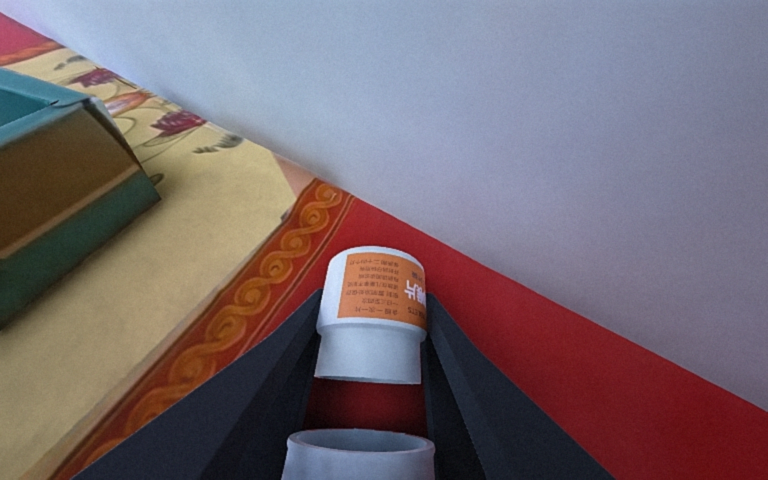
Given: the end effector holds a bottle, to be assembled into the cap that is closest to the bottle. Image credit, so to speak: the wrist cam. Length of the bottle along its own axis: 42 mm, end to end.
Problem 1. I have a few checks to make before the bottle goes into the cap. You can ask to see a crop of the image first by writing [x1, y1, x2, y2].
[200, 180, 500, 480]
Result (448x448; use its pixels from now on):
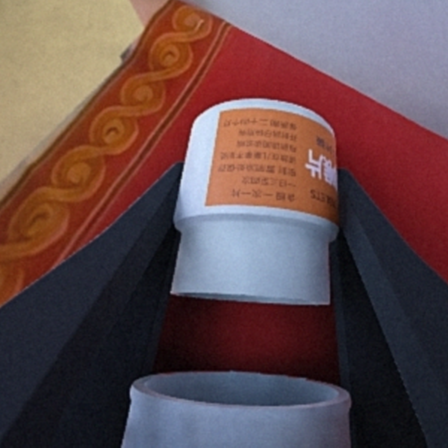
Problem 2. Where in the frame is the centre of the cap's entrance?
[242, 385]
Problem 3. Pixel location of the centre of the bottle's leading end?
[250, 299]
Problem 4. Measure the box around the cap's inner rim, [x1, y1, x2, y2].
[143, 372, 338, 406]
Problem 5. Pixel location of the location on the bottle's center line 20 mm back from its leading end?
[257, 209]
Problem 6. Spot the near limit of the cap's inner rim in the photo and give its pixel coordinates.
[240, 405]
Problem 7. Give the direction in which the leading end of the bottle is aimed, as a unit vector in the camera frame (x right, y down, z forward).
[-0.05, 0.84, -0.55]
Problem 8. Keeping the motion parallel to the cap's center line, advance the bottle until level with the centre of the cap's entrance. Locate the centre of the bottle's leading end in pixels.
[244, 383]
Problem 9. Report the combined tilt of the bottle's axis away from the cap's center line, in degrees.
0
